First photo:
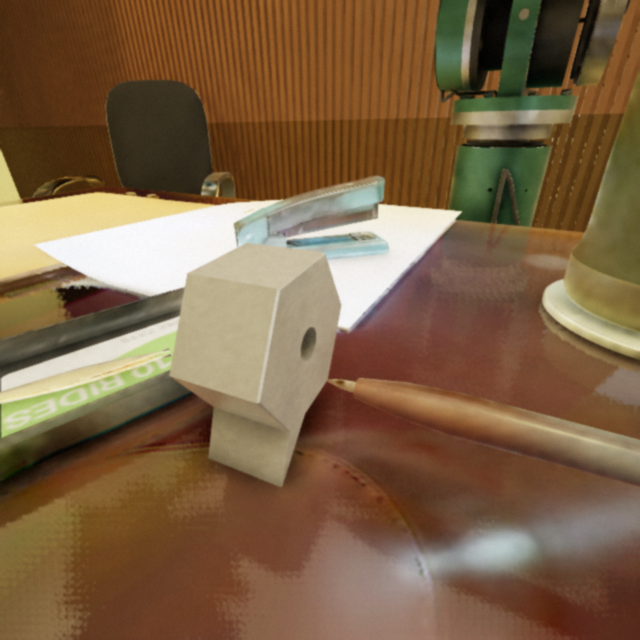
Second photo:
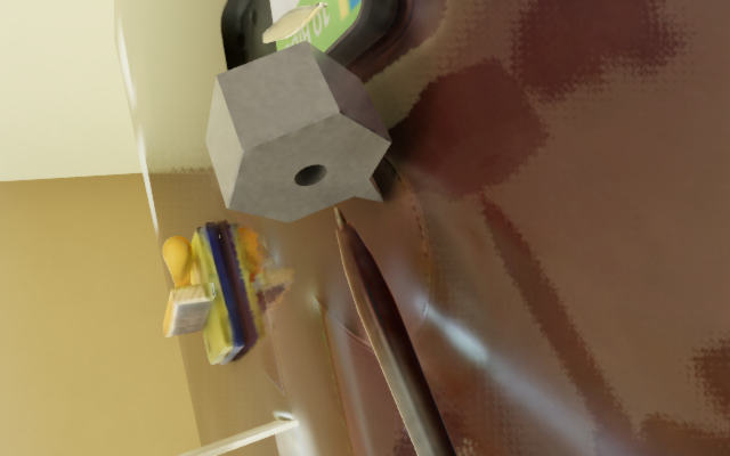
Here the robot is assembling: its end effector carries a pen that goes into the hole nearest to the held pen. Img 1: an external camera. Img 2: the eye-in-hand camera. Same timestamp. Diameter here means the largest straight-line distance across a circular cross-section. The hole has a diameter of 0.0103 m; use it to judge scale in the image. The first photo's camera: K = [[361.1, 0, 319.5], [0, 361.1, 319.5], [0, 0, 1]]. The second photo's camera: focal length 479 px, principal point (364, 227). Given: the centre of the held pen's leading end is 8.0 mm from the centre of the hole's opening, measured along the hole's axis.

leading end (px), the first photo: (327, 380)
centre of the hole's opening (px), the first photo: (308, 344)
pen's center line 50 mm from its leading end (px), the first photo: (533, 434)
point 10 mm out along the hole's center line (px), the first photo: (341, 351)
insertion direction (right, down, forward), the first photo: [-0.91, -0.18, 0.37]
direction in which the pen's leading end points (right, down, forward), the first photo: [-0.91, -0.18, 0.38]
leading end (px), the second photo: (335, 204)
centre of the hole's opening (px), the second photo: (310, 175)
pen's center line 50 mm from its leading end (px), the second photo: (399, 361)
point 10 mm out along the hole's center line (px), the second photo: (322, 203)
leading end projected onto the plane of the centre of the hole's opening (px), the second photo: (326, 183)
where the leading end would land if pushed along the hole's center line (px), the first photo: (302, 373)
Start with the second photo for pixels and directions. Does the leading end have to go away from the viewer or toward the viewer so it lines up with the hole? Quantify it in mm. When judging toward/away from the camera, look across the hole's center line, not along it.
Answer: toward, 7.8 mm
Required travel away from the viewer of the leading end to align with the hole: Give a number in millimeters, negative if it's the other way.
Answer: -7.8
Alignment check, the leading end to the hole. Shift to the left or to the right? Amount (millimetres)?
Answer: left, 3.3 mm
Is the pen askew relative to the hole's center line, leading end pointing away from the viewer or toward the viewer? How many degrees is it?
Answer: 0 degrees
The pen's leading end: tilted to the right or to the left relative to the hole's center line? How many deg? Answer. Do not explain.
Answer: right, 1 degree
